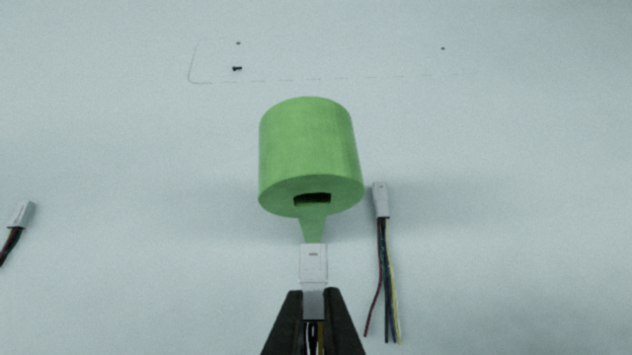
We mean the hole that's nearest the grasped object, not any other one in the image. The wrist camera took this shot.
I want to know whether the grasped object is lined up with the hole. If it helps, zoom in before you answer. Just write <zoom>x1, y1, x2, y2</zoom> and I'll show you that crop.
<zoom>210, 145, 420, 355</zoom>
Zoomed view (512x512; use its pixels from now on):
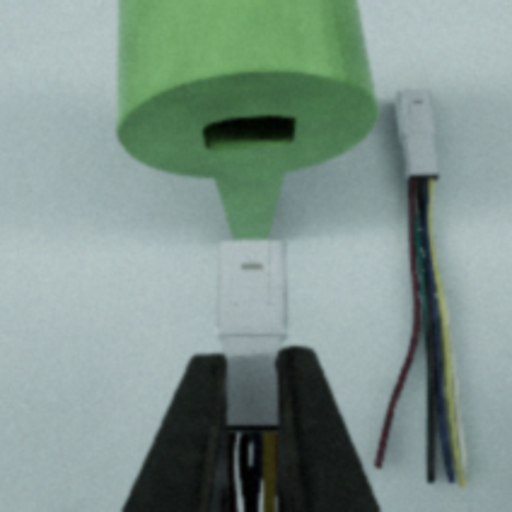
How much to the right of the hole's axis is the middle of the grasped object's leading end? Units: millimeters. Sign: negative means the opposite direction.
-1.1
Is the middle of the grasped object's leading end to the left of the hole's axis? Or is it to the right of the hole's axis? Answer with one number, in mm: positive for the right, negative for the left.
-1.1
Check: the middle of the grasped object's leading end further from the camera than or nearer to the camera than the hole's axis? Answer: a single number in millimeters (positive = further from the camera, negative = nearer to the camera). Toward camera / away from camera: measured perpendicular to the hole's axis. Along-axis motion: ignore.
-1.1
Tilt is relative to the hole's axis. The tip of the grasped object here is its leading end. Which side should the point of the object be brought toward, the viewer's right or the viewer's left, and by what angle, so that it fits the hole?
The viewer's left, 7.2°
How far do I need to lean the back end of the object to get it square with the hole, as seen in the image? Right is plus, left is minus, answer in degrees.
7.2°
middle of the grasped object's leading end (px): (252, 245)
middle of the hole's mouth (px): (249, 133)
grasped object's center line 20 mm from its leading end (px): (247, 379)
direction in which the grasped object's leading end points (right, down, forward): [0.04, -0.88, 0.48]
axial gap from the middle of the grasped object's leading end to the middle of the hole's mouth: 20.3 mm
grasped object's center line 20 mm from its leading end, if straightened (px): (264, 378)
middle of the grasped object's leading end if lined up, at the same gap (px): (259, 246)
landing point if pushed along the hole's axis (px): (242, 131)
